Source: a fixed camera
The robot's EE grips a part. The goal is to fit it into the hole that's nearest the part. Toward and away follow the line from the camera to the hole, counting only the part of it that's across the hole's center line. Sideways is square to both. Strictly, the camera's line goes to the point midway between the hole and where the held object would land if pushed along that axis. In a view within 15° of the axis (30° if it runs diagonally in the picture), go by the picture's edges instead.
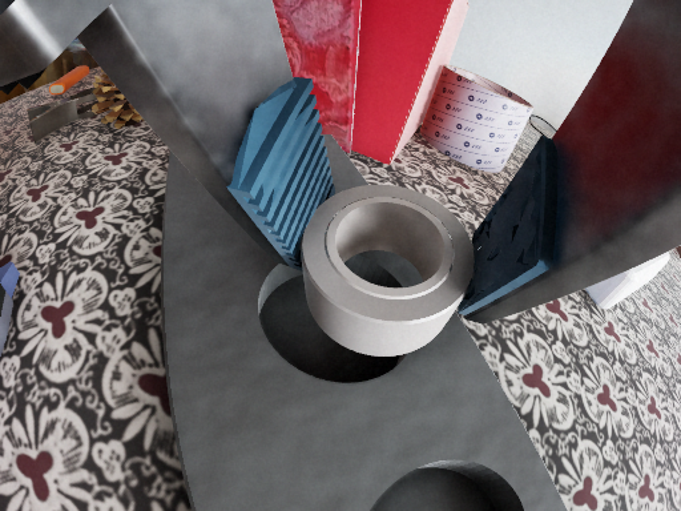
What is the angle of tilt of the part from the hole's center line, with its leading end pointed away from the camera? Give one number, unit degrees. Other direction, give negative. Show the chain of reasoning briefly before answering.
If it were straight, the part would be seen about 44° from end-on
It's seen about 33° from end-on
Its upper end leans 44 - 33 = 11° closer to the camera, so its leading end points farther from the camera
Answer: 11
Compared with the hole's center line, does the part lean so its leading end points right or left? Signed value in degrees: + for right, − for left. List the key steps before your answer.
Leading end at x=380, y=286
10 mm back along its center line: x=385, y=264
If it were straight, that would be at x=392, y=260
The difference has a component of 5.4 px left
At about 4.12 px/mm, that's 5.4 / 4.12 = 1.3 mm
Its upper end leans asin(1.3 / 10) = 7° that way, so its leading end points right
Answer: 7
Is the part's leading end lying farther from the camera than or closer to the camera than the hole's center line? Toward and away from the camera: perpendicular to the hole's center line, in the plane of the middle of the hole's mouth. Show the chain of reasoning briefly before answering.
Leading end at x=380, y=286, hole at x=340, y=306
Gap along the axis ≈ 6.6 mm
Pushed straight in, it lands at x=373, y=300
Its miss has a component of 18.7 px farther from the camera
Scale that way ≈ 2.83 px/mm
Offset = 18.7 / 2.83 = 6.6 mm
Answer: Farther
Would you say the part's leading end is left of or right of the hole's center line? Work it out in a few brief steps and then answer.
Leading end at x=380, y=286, hole at x=340, y=306
Gap along the axis ≈ 6.6 mm
Pushed straight in, it lands at x=373, y=300
Its miss has a component of 27.8 px right
Scale that way ≈ 3.65 px/mm
Offset = 27.8 / 3.65 = 7.6 mm
Answer: Right
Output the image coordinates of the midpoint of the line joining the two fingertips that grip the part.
x=390, y=249
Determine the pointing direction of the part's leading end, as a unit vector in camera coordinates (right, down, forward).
[-0.03, 0.61, 0.79]
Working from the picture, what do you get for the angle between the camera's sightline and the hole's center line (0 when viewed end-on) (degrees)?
37
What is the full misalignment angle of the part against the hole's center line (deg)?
13
